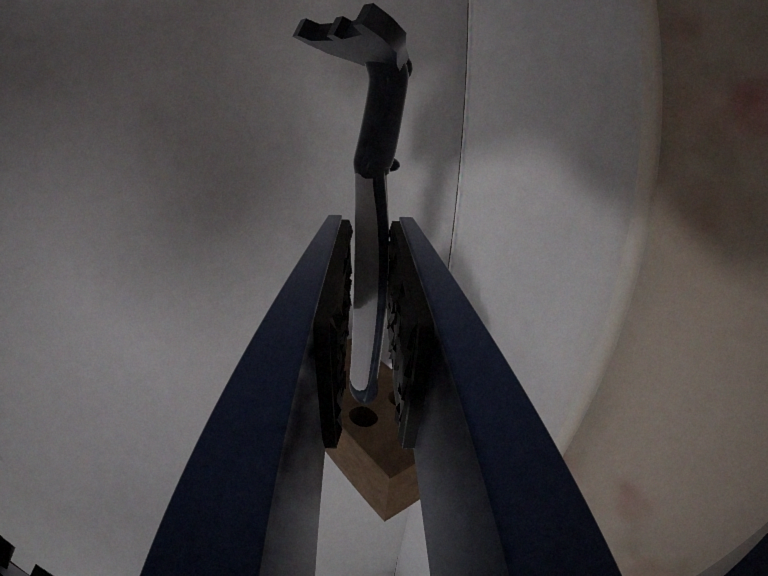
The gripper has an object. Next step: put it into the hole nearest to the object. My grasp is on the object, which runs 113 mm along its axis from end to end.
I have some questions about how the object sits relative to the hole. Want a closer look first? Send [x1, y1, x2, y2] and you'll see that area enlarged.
[260, 290, 430, 460]
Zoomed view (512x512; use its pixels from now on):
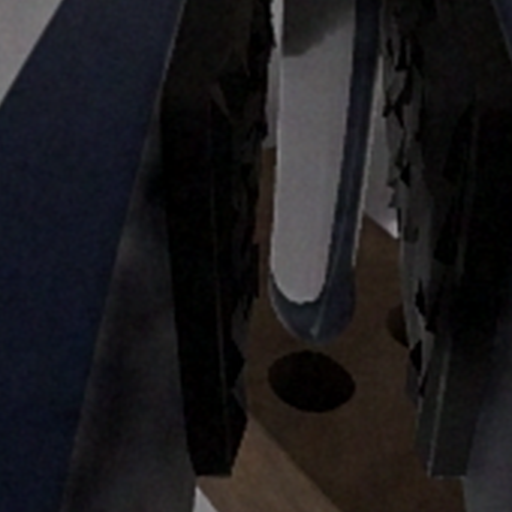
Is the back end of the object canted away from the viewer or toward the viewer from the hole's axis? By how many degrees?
15° toward
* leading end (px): (312, 318)
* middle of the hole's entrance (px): (310, 380)
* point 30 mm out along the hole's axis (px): (315, 187)
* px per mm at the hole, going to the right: 7.9
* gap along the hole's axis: 10.7 mm
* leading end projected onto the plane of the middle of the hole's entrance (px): (310, 380)
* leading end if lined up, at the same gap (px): (312, 318)
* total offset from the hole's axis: 0.0 mm
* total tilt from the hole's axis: 15°
